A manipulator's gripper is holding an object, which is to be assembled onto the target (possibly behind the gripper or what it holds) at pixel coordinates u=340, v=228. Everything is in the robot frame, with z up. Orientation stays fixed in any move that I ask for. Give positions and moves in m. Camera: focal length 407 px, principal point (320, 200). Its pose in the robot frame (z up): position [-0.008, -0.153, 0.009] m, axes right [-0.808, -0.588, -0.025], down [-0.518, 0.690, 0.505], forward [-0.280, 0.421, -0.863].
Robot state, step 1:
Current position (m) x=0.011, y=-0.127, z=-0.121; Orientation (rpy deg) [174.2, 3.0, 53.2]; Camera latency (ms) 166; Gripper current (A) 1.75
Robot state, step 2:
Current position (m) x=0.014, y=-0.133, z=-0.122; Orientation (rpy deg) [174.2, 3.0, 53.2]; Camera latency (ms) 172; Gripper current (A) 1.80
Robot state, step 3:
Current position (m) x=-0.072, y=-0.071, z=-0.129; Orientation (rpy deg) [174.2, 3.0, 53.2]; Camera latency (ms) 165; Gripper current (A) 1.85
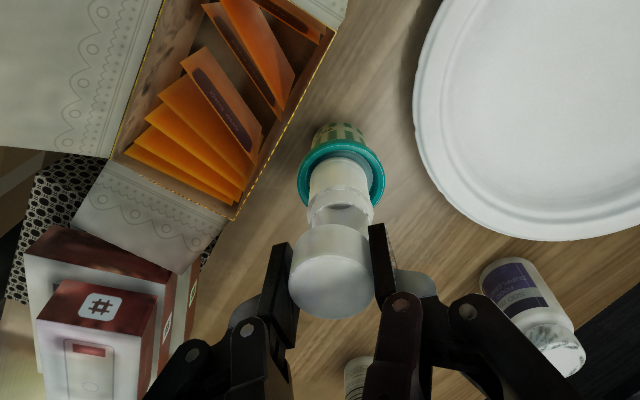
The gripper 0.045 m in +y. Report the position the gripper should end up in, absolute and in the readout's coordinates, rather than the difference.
x=-0.072, y=-0.026, z=-0.129
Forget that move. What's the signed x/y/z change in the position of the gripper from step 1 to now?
x=-0.083, y=0.056, z=-0.008
